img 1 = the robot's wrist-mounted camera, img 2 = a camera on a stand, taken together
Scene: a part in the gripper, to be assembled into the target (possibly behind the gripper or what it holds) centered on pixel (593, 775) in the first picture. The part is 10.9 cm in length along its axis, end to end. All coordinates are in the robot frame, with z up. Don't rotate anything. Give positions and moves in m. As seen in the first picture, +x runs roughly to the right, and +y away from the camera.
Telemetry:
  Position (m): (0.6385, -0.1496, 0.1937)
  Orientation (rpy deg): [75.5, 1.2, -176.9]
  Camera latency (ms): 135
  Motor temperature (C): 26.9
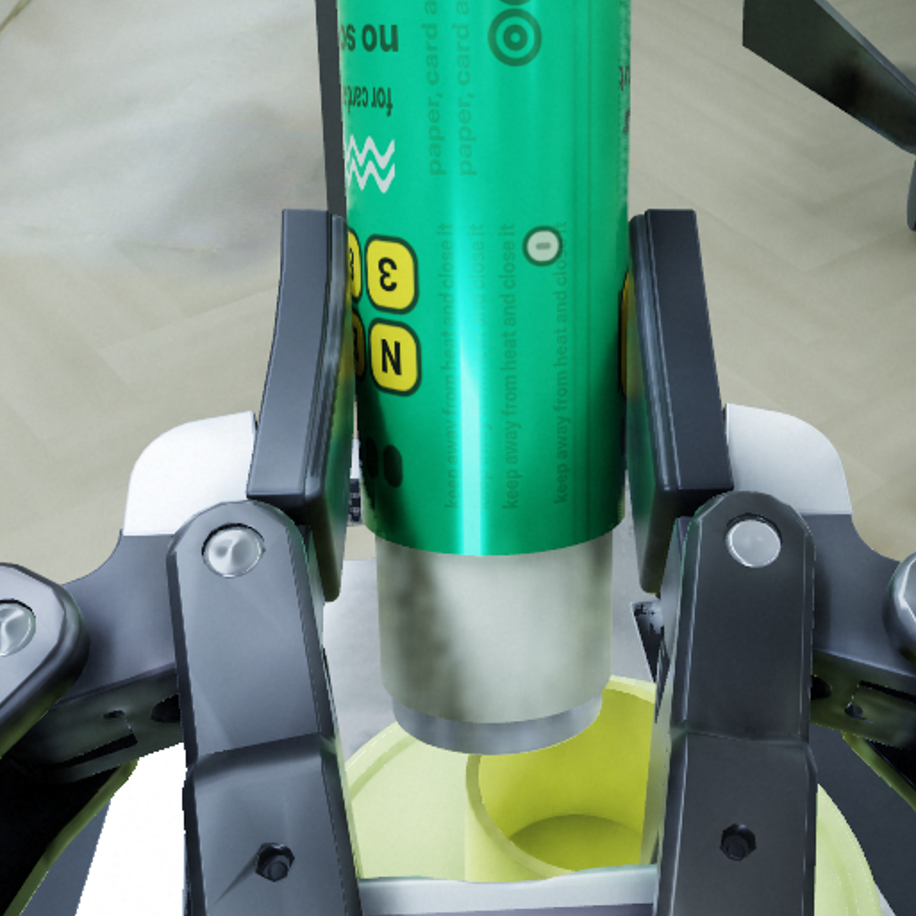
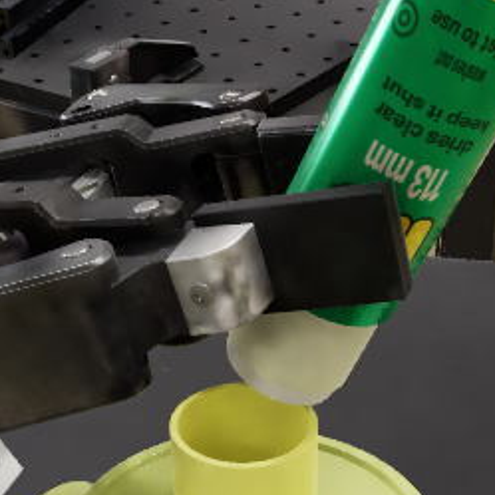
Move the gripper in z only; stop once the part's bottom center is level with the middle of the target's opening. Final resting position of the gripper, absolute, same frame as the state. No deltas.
(0.6385, -0.1496, 0.1858)

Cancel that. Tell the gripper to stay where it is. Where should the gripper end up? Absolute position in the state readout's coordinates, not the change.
(0.6385, -0.1496, 0.1937)
